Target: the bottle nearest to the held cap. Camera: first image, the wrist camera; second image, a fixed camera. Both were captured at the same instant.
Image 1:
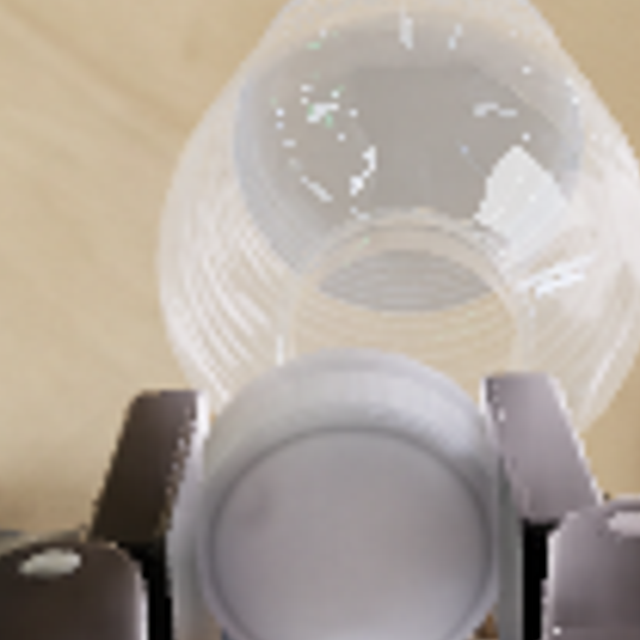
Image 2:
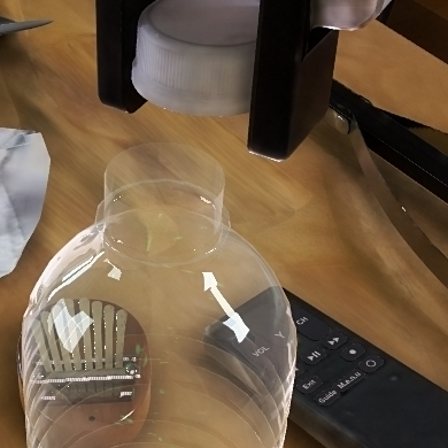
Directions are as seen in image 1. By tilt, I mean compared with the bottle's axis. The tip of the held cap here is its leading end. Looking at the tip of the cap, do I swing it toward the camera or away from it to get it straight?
Away
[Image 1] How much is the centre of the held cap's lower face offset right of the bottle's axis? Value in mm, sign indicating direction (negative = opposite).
-4.2
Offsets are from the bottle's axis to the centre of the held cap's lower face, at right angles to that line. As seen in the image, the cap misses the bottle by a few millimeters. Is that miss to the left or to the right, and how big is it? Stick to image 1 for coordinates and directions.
To the left, 4.2 mm
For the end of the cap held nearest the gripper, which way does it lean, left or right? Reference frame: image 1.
right
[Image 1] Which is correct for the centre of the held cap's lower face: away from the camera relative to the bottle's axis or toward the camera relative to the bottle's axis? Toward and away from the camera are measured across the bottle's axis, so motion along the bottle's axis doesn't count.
away
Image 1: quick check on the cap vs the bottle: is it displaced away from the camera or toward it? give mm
away from the camera, 6.6 mm
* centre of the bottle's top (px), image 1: (403, 338)
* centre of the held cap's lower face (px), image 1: (350, 493)
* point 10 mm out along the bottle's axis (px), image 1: (403, 364)
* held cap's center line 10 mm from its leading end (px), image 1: (351, 542)
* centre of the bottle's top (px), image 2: (162, 216)
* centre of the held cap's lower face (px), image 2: (208, 79)
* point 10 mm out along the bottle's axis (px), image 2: (164, 176)
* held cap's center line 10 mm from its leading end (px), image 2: (211, 28)
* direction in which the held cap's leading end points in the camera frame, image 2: [0.00, 0.77, 0.64]
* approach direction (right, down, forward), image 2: [0.00, 0.71, 0.70]
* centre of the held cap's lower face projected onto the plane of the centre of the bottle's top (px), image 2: (198, 208)
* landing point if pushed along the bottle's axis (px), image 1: (360, 394)
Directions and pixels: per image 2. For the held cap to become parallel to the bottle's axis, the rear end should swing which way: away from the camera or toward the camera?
toward
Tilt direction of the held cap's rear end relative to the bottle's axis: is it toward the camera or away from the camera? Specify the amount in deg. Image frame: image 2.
away, 5°
